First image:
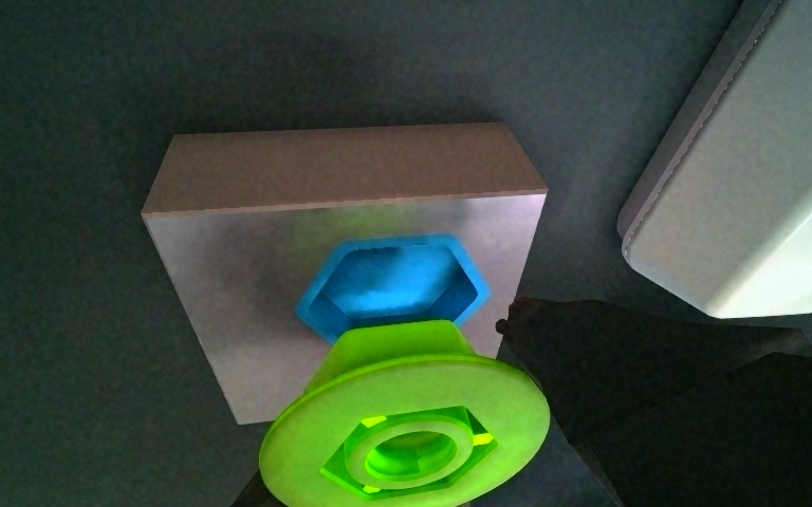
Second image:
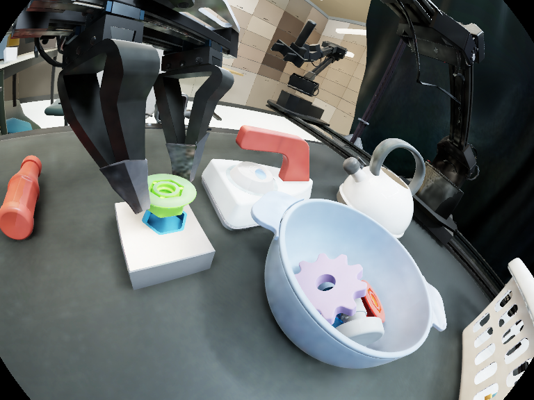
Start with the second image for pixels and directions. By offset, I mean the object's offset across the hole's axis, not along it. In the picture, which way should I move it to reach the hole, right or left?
right
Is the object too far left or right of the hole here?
left
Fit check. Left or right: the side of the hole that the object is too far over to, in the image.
Left
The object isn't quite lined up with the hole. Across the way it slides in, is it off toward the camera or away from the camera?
toward
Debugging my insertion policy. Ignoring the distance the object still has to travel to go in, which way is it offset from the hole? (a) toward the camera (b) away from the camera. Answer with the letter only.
a
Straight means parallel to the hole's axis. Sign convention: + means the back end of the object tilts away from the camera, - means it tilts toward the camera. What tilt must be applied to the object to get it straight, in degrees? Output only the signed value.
-6
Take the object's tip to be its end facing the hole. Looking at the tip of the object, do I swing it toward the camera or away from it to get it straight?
Away
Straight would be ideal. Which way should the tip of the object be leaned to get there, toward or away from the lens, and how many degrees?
Away from the lens, 6°
